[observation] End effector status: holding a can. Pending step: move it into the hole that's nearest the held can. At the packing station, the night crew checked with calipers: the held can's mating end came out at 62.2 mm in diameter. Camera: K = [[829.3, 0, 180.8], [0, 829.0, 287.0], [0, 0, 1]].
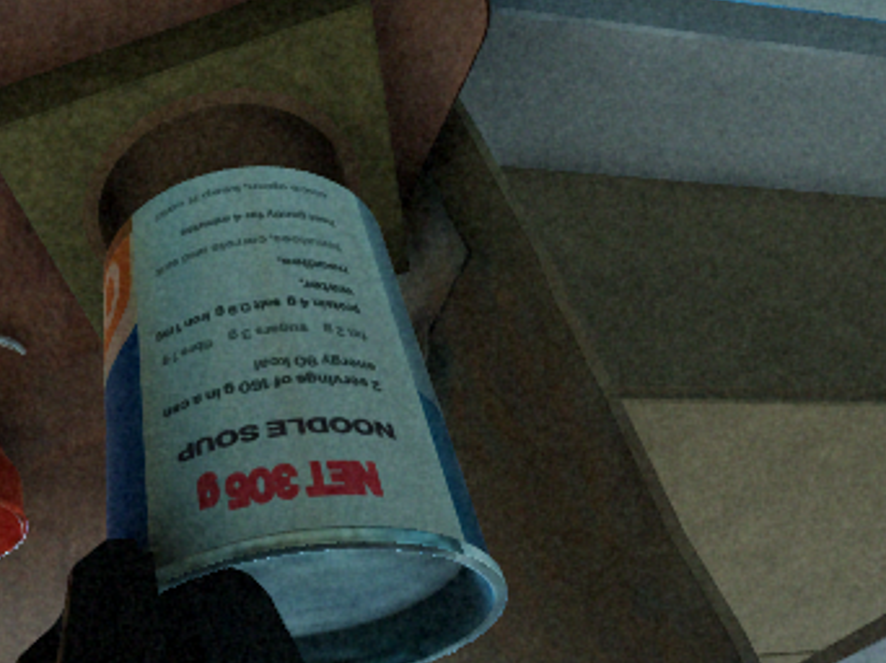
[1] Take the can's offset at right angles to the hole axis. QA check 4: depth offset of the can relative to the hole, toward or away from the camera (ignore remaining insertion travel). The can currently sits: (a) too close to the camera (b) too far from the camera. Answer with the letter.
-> a
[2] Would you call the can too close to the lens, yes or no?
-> Yes
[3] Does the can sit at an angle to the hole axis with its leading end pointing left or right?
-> Right
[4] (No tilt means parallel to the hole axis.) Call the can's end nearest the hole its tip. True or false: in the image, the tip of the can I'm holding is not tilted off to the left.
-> True
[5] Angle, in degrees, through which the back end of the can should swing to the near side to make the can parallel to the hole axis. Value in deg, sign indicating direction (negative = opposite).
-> 2
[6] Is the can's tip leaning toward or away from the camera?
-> It's leaning toward the camera.
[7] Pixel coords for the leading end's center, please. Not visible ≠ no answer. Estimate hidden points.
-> [243, 273]
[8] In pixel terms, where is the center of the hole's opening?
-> [223, 211]
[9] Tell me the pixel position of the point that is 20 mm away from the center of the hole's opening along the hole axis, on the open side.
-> [236, 265]
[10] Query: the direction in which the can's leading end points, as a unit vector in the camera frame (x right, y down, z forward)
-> [-0.07, -0.74, 0.67]
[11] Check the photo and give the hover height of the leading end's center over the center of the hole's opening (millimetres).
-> 29
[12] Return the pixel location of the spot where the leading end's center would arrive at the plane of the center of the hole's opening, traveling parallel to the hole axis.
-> [223, 193]
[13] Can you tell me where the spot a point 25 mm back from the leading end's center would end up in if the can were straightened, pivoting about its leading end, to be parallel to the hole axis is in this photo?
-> [264, 360]
